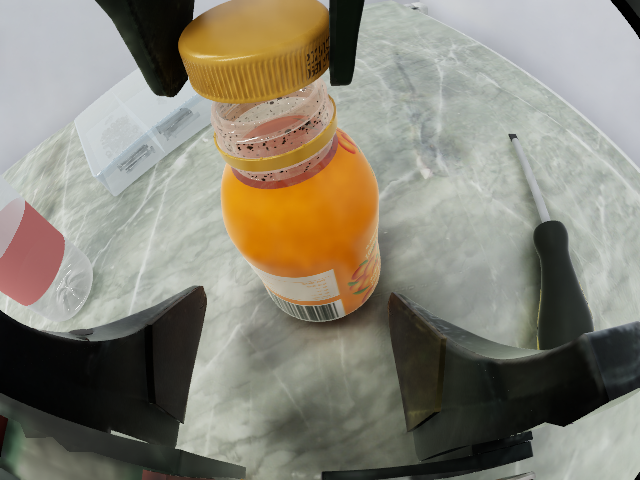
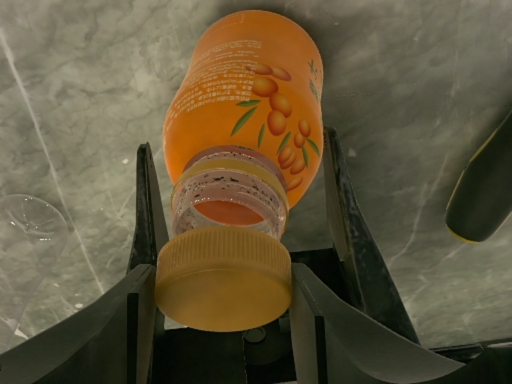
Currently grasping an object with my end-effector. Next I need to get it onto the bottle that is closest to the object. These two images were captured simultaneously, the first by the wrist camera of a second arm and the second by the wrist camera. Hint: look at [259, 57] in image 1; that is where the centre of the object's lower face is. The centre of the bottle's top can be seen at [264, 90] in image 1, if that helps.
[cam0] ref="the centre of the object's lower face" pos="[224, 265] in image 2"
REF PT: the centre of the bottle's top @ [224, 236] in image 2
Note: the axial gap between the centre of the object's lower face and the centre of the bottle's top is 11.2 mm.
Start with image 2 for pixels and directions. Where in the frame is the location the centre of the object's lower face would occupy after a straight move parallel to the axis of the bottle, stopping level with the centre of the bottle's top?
[229, 238]

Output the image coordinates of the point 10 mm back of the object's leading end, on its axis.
[224, 294]

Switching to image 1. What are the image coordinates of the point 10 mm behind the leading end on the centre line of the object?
[253, 27]

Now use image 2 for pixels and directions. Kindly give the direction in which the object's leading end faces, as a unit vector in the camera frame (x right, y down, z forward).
[-0.03, -0.75, 0.66]

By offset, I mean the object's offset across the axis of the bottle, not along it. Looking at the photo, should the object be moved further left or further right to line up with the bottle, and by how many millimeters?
Further left, 1.9 mm

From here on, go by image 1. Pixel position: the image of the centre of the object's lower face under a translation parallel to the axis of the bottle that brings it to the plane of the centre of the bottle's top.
[269, 90]

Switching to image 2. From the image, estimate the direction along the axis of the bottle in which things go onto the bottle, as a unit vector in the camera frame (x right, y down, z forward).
[0.10, -0.66, 0.75]

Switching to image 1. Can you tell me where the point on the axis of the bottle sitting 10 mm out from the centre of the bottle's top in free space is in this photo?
[255, 61]

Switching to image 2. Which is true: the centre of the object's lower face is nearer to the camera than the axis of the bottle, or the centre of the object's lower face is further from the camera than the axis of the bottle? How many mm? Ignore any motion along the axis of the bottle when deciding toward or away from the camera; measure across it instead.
0.2 mm further

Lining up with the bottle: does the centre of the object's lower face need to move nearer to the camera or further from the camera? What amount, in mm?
0.2 mm nearer

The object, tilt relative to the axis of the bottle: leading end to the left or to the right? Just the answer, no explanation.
Left

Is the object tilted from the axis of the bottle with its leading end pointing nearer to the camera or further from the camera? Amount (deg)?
6 deg nearer

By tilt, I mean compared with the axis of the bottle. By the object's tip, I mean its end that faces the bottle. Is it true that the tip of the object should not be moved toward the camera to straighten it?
Yes

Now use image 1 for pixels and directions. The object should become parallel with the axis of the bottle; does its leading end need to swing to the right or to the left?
Right

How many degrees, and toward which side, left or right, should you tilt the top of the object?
4 degrees, left

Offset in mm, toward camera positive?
1.1 mm

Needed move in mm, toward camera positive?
-1.1 mm

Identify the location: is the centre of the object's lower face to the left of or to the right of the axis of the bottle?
Right

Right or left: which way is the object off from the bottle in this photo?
It's off to the right.
